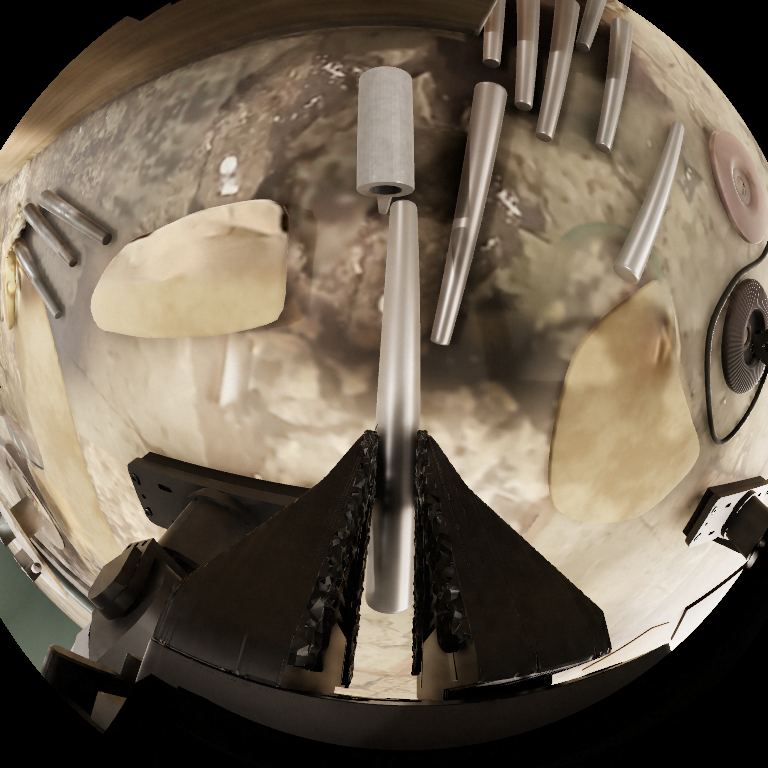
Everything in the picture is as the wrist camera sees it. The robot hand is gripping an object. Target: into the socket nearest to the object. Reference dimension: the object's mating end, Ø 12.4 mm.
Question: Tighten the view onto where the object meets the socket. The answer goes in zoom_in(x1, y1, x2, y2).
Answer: zoom_in(320, 130, 470, 280)
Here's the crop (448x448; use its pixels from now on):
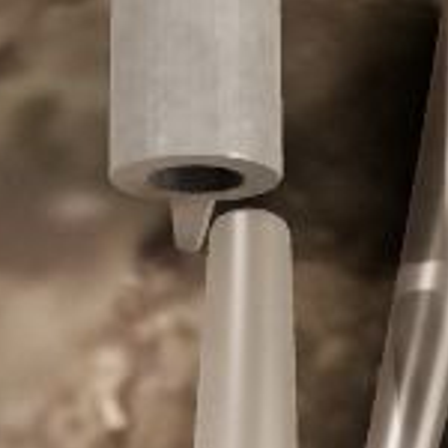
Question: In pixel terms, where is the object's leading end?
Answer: (249,228)
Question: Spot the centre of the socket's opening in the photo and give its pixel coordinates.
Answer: (195,179)
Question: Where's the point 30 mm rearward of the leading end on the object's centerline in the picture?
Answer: (246,430)
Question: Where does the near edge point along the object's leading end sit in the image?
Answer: (251,205)
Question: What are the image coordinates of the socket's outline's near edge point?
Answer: (194,165)
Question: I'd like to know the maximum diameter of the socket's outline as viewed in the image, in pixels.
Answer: 101 px
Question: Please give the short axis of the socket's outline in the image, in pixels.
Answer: 28 px
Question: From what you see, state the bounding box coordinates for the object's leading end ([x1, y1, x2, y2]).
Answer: [209, 205, 290, 249]
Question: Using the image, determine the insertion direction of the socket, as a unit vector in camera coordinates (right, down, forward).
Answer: [0.00, -0.95, -0.32]
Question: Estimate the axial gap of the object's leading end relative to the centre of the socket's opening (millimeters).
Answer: 6.8 mm
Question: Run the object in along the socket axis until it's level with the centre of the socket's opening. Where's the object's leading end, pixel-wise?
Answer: (249,180)
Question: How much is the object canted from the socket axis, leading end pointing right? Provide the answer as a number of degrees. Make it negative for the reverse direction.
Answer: 1
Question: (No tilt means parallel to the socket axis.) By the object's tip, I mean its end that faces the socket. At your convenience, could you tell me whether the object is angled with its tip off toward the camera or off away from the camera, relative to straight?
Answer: Away
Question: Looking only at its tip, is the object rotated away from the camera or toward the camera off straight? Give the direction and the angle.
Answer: Away from the camera, 22°
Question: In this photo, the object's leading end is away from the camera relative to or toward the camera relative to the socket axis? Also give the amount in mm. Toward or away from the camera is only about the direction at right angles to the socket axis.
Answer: away, 0.3 mm
